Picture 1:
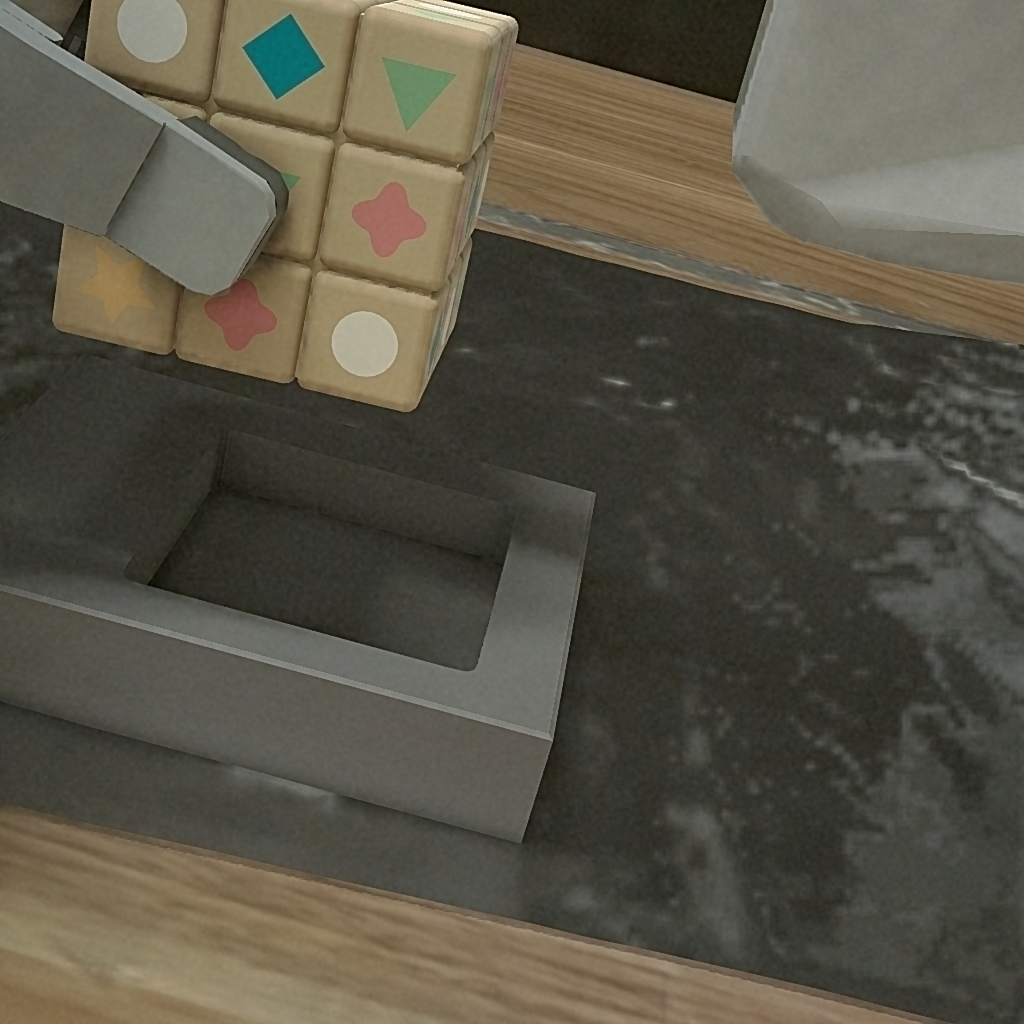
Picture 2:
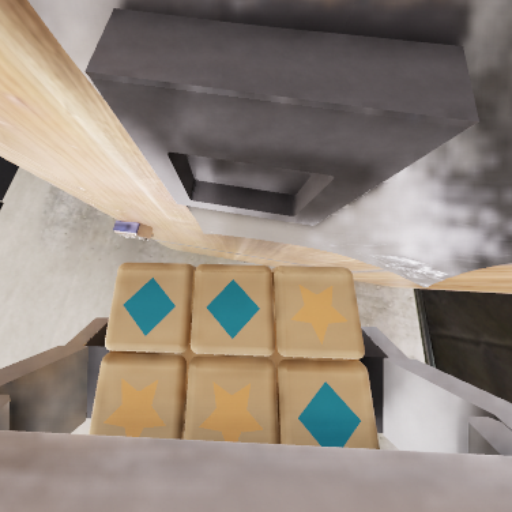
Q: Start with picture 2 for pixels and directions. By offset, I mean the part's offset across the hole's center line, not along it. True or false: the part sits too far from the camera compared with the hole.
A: False

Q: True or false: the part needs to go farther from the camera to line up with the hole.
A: True

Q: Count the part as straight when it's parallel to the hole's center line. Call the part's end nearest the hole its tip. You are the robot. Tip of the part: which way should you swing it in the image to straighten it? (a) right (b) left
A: a

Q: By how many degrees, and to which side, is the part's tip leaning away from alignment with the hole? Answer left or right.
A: 8 degrees, left

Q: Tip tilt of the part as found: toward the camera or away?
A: As found, the tip is tilted 2° away from the camera.

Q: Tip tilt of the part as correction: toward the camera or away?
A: As correction, the tip should be tilted 2° toward the camera.
